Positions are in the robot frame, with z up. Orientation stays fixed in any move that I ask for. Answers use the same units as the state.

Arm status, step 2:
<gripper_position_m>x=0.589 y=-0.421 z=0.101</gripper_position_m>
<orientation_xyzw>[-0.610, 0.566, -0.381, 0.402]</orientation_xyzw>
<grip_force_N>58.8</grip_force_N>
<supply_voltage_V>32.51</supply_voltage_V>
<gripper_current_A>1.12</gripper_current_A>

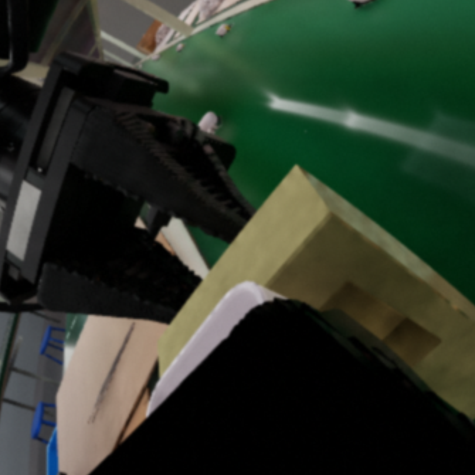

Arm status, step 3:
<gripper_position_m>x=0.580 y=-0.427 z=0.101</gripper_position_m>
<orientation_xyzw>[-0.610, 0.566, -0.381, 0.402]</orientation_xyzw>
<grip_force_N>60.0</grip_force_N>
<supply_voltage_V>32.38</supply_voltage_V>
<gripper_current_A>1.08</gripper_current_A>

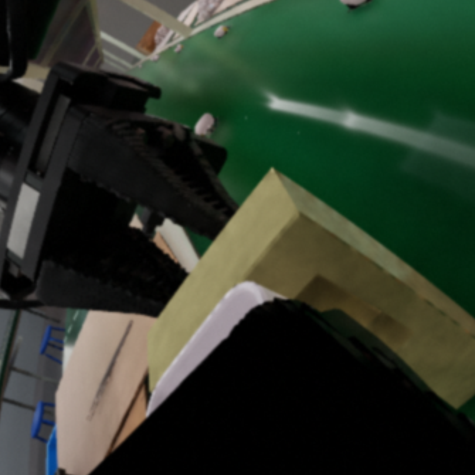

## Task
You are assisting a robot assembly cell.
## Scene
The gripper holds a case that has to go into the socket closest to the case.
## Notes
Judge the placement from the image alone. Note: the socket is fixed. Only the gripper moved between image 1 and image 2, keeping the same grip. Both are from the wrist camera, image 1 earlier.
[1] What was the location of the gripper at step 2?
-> x=0.589 y=-0.421 z=0.101
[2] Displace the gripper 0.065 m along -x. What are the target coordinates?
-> x=0.515 y=-0.427 z=0.101
